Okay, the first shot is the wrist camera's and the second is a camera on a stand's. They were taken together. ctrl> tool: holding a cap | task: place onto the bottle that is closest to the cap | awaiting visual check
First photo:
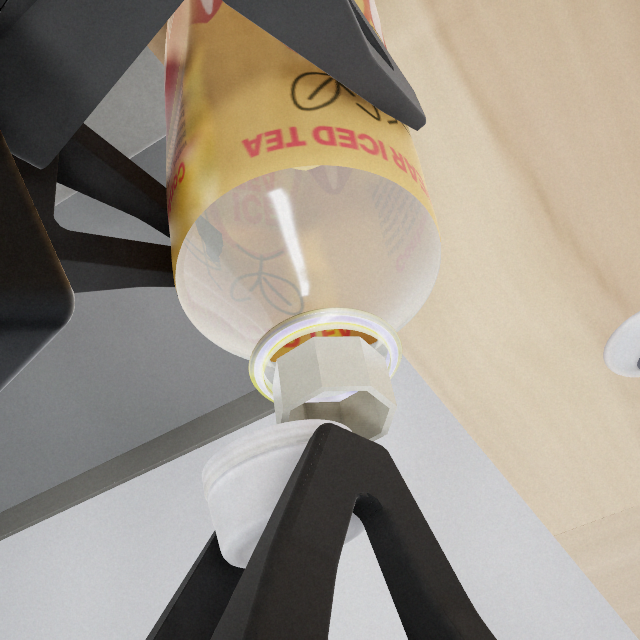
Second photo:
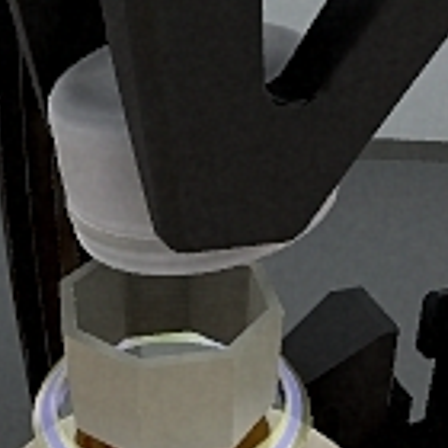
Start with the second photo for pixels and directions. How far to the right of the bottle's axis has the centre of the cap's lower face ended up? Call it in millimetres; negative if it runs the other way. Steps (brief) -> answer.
Leading end at (204, 194), bottle at (168, 295)
Gap along the axis ≈ 5.8 mm
Pushed straight on, it lands at (203, 238)
Its miss has a component of 34.3 px right
Scale that way ≈ 9.1 px/mm
Offset = 34.3 / 9.1 = 3.8 mm
=> 3.8

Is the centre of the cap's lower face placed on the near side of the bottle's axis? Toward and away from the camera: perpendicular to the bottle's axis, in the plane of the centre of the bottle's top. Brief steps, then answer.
The second photo: leading end at (204, 194), bottle at (168, 295)
The first photo: leading end at (279, 459), bottle at (337, 422)
Let g be the gap along the axis, d the offset away from the second photo's camera, and s the offset to the right in the second photo
s ≈ 3.8 mm
In the second photo it looks 11.2 mm out along the axis: 0.83 g + 0.56 d - 0.02 s = 11.2
In the first photo it looks -12.1 mm across the axis (right is positive): -0.94 d - 0.35 s = -12.1
Solving: g = 5.9 mm, d = 11.5 mm
=> no

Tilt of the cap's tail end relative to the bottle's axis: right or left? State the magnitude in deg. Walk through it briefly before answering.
Leading end at (204, 194)
10 mm back along its center line: (190, 113)
If it were straight, that would be at (208, 110)
The difference has a component of 18.4 px left
At about 9.46 px/mm, that's 18.4 / 9.46 = 1.9 mm
Its tail end leans asin(1.9 / 10) = 11° that way, so its leading end points right
=> left, 11°

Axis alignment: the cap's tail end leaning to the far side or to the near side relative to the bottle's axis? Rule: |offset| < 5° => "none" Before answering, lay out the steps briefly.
Leading end at (204, 194)
10 mm back along its center line: (190, 113)
If it were straight, that would be at (208, 110)
The difference has a component of 1.9 px to the near side
At about 3.32 px/mm, that's 1.9 / 3.32 = 0.6 mm
Its tail end leans asin(0.6 / 10) = 3° that way, so its leading end points to the far side
=> none

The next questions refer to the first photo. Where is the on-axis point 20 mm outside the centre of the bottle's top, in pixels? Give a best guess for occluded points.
(354, 514)

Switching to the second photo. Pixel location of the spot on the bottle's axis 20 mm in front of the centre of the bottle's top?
(169, 110)

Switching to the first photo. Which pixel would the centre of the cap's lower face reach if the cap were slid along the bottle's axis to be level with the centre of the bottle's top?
(276, 434)
